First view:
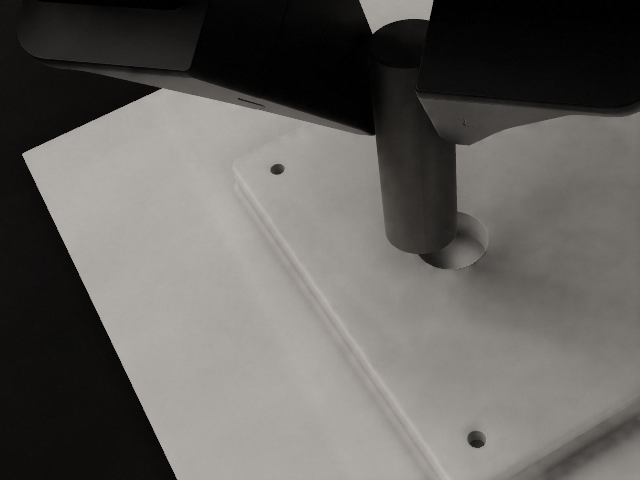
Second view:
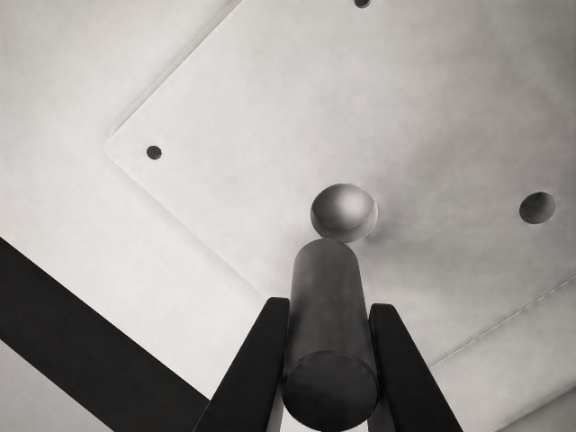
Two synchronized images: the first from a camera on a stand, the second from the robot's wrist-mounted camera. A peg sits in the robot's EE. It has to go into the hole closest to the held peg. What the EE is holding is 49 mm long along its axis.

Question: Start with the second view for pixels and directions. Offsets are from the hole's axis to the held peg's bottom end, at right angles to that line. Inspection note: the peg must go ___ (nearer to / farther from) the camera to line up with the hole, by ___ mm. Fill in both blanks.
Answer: Nearer to, 8 mm
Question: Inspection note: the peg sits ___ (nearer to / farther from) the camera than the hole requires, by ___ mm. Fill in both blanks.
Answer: Farther from, 8 mm
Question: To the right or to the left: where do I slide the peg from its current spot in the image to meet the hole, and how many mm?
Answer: To the right, 6 mm
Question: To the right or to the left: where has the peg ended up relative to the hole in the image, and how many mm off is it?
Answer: To the left, 6 mm
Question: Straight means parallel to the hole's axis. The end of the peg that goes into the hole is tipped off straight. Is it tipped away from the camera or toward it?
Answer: away
